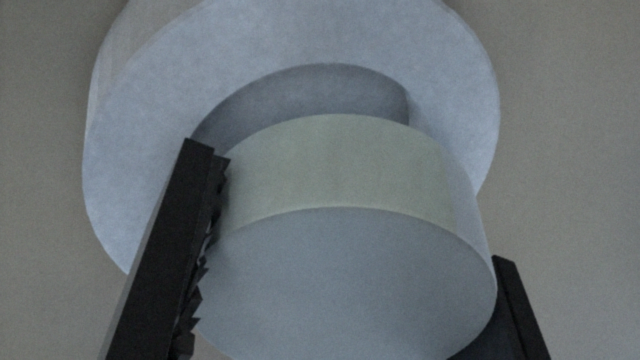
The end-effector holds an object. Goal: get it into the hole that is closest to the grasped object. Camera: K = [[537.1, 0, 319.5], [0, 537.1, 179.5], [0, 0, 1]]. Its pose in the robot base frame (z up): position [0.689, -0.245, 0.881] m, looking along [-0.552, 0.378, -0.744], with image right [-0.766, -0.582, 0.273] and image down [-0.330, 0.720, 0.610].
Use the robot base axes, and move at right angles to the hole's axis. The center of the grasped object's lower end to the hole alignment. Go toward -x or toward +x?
+x
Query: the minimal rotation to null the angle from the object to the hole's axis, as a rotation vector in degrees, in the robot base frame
[13, -11, 0]
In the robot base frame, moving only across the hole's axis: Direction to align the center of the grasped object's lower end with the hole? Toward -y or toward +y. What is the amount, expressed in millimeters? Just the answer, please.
0.2 mm -y
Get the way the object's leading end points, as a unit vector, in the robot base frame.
[-0.18, -0.23, -0.96]
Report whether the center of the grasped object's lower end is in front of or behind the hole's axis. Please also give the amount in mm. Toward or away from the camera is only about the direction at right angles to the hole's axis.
4.1 mm behind
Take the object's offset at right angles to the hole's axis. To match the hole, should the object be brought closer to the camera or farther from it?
Closer
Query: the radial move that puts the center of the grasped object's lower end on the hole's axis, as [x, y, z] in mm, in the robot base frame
[4.8, -0.2, 0.0]
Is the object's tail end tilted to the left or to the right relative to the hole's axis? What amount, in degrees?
17 degrees left
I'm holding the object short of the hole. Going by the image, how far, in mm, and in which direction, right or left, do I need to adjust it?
2.6 mm, left
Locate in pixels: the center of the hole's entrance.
(310, 183)
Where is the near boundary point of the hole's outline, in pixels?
(262, 76)
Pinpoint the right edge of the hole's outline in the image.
(430, 131)
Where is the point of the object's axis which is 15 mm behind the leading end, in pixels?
(338, 269)
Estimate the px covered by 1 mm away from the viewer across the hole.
2.8
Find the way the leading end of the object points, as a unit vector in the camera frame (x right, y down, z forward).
[0.01, -0.69, 0.73]
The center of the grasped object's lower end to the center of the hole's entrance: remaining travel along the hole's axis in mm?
13.0 mm
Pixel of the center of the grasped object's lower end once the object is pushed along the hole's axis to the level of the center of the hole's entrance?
(323, 190)
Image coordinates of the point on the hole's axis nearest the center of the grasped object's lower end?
(323, 215)
